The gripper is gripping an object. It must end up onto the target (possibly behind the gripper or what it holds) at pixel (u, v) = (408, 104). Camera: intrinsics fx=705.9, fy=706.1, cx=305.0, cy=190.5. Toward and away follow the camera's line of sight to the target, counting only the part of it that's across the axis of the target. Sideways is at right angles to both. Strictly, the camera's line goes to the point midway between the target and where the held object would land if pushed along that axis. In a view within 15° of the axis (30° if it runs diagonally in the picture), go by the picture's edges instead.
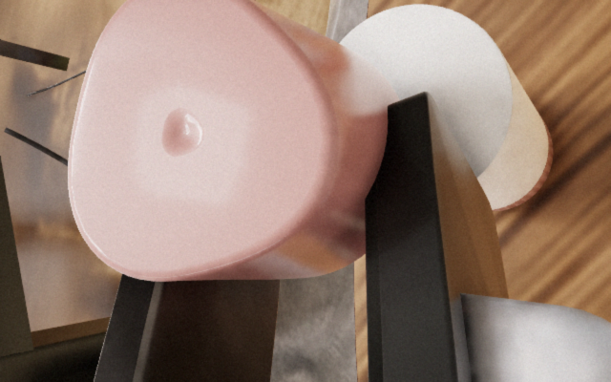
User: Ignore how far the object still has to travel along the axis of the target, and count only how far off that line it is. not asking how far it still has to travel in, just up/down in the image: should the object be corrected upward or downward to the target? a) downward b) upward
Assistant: b
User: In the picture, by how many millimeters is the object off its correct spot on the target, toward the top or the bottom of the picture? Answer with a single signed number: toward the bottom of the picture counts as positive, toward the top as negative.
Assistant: +10.9 mm
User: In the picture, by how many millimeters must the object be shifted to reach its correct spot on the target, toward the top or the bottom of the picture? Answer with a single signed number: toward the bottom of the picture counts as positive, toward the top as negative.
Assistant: -10.9 mm
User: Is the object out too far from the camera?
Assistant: Yes
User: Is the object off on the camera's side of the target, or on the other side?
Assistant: the other side
